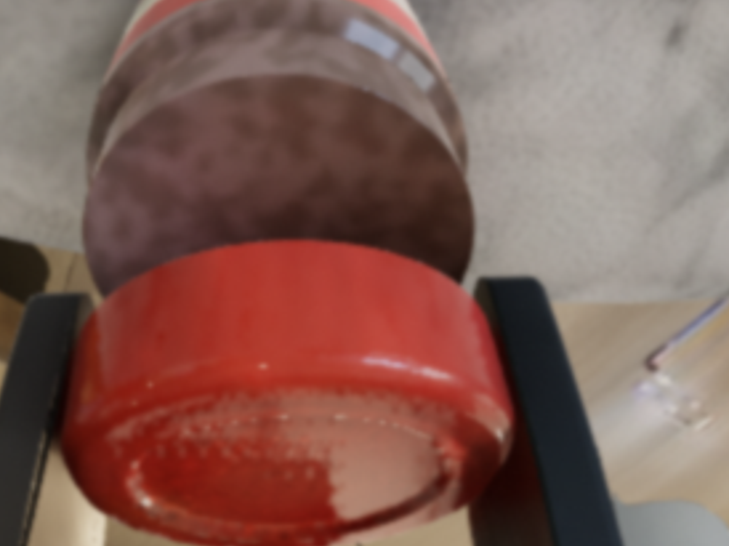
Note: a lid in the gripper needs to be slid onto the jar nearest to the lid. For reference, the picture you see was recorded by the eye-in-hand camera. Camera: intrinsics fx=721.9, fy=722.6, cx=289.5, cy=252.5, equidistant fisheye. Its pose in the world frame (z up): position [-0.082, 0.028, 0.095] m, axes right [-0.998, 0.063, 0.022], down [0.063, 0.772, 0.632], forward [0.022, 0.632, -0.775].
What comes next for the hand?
Swing the lid's rear end 10° to the near side, pivoting on its leading end. Shift the lid 11.8 mm to the near side. Then push it straight on.

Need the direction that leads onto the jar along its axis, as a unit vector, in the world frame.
[0.00, 0.00, -1.00]

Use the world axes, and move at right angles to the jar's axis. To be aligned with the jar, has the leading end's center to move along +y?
No
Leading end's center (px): (284, 377)
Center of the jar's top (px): (279, 255)
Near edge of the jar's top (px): (275, 71)
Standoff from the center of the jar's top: 5.7 mm
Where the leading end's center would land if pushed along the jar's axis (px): (283, 338)
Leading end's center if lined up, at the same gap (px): (279, 294)
